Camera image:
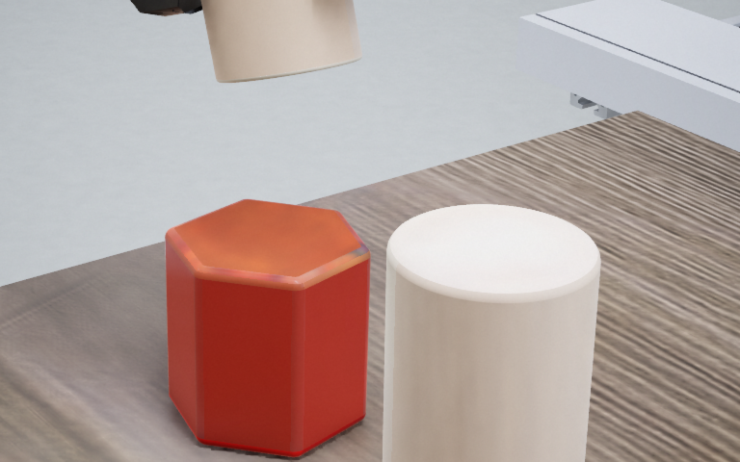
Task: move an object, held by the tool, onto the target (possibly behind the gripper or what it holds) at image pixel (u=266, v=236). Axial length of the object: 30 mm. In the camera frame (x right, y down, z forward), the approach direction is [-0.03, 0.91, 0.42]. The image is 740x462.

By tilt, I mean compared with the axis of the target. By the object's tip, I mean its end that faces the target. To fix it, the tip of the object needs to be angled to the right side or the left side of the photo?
It needs to be angled to the left side.

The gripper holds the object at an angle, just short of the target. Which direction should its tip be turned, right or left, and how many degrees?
Left, 10 degrees

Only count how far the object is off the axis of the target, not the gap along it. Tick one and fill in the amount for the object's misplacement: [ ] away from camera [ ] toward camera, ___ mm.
Toward camera, 1 mm

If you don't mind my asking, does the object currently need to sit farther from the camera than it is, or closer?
farther

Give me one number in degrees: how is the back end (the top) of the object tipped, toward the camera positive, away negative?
-15°

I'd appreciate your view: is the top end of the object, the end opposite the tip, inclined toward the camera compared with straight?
No

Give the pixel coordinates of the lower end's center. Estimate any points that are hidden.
[289, 70]

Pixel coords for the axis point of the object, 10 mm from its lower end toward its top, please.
[281, 19]

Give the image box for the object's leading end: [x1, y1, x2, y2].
[216, 57, 363, 83]

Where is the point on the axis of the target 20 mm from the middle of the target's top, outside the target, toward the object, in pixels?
[267, 145]

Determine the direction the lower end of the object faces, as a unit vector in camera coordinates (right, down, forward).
[0.16, 0.97, 0.17]

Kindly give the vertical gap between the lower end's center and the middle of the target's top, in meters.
0.036

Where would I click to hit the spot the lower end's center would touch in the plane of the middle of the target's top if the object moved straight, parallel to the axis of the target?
[288, 239]

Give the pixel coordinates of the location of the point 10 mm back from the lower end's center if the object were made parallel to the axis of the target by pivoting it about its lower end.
[290, 21]
